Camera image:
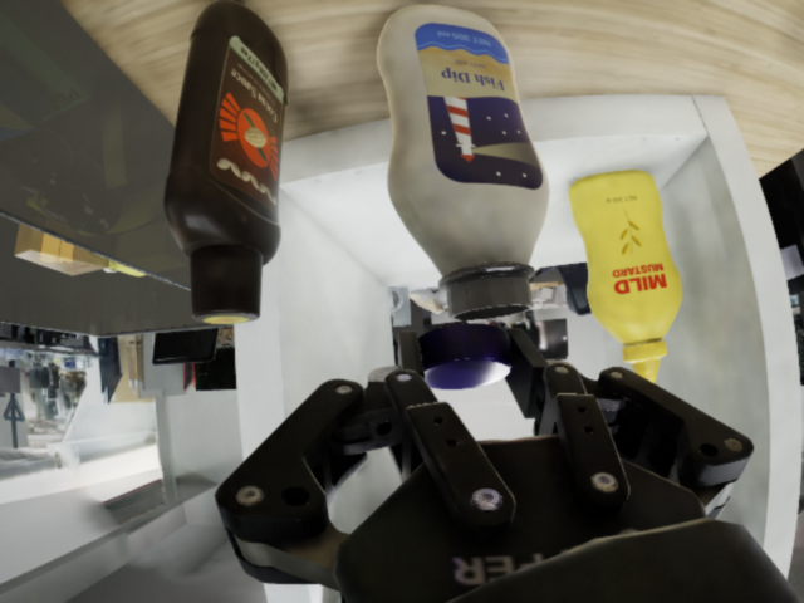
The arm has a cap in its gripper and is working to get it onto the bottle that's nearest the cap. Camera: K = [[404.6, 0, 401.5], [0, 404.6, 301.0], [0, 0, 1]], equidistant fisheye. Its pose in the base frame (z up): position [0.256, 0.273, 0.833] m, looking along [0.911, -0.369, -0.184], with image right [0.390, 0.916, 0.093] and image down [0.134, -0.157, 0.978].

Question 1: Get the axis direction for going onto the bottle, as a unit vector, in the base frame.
[0.00, 0.00, -1.00]

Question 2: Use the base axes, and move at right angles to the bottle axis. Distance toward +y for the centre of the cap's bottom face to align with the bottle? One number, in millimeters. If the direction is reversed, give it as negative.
14.6

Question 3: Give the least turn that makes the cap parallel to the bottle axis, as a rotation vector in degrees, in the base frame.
[4, 18, 0]
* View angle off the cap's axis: 67.6°
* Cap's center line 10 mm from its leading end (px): (463, 366)
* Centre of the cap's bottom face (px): (461, 344)
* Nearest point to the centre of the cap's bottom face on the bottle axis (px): (494, 339)
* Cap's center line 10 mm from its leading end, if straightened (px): (463, 367)
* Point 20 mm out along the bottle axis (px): (497, 362)
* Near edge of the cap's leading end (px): (456, 323)

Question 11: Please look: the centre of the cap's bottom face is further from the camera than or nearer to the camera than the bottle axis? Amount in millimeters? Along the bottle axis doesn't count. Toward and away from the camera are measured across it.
Unclear from this view: somewhere between 8.0 mm nearer and 8.0 mm further. I'd look again from closer, or from another side.

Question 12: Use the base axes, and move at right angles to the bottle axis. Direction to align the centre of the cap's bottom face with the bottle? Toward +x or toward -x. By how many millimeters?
Hard to tell from this view: probably between 4.0 mm -x and 7.0 mm +x. A closer look or another angle would help.

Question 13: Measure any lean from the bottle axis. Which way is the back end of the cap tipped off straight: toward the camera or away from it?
The back end is tipped toward the camera.

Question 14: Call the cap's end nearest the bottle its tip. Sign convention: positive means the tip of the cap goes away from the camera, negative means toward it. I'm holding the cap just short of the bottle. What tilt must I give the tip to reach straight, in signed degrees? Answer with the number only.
-18.6

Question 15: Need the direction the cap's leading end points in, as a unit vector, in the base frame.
[0.31, -0.07, -0.95]
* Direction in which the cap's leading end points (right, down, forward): [-0.03, -0.87, 0.48]
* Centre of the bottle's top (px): (491, 313)
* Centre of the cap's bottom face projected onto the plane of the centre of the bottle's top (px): (458, 319)
